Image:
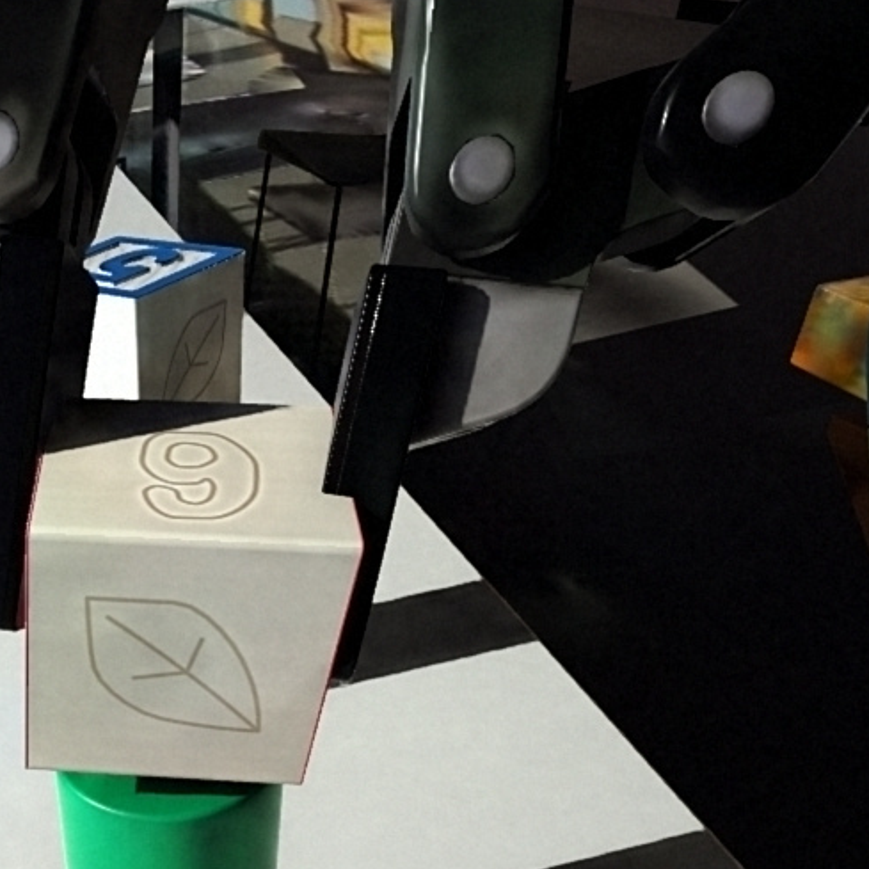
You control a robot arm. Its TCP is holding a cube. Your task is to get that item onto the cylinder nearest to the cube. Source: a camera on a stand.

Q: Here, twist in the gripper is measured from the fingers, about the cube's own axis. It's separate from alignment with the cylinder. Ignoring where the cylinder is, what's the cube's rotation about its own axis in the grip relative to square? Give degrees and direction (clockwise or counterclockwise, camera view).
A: 9.8° counterclockwise
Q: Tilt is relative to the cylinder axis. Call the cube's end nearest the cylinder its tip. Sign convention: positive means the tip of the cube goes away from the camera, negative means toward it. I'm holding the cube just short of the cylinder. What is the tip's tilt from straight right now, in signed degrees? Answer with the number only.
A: 3.6
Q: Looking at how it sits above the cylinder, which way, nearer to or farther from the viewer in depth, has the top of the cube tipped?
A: Toward the viewer
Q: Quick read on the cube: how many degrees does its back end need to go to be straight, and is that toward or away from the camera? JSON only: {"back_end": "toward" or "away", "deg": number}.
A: {"back_end": "away", "deg": 3.6}
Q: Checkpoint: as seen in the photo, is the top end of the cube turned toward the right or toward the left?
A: right
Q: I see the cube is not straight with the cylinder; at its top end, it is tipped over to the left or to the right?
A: It is tipped to the right.
